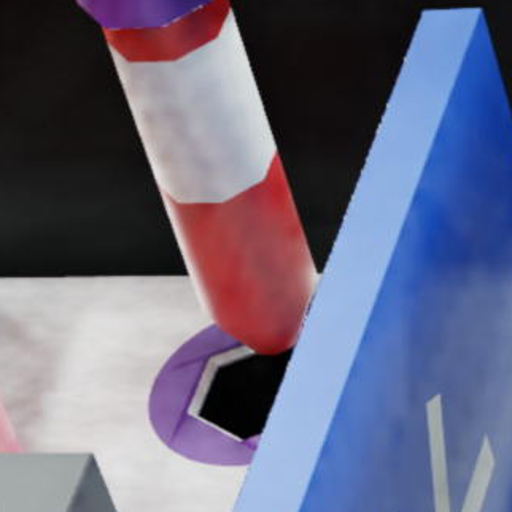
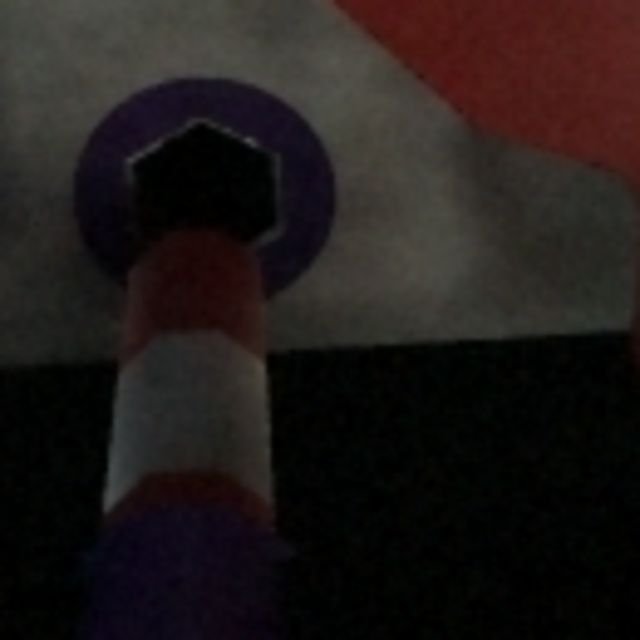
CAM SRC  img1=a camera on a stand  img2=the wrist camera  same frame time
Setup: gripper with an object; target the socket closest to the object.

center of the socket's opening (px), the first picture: (262, 382)
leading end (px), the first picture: (275, 339)
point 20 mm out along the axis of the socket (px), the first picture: (223, 276)
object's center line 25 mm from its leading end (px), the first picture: (229, 204)
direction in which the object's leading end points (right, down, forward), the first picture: [0.26, 0.75, 0.61]
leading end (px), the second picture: (198, 252)
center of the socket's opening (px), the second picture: (205, 200)
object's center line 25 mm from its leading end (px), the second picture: (195, 358)
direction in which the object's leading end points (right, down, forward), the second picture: [-0.07, -0.50, 0.86]
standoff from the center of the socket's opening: 3 mm
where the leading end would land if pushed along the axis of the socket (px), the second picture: (198, 241)
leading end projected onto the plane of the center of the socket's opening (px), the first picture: (280, 354)
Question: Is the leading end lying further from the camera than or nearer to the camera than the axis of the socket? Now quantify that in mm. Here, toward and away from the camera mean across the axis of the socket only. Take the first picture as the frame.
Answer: 4 mm further
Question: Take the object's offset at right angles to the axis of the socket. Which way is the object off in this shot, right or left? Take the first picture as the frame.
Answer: It's off to the right.
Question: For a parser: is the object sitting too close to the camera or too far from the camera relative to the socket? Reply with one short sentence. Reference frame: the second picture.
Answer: It is too far from the camera.
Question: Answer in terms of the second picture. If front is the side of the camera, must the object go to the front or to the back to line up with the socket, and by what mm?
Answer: To the front, 6 mm.
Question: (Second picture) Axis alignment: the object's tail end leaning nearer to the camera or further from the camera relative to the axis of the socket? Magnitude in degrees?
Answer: 0.2° further
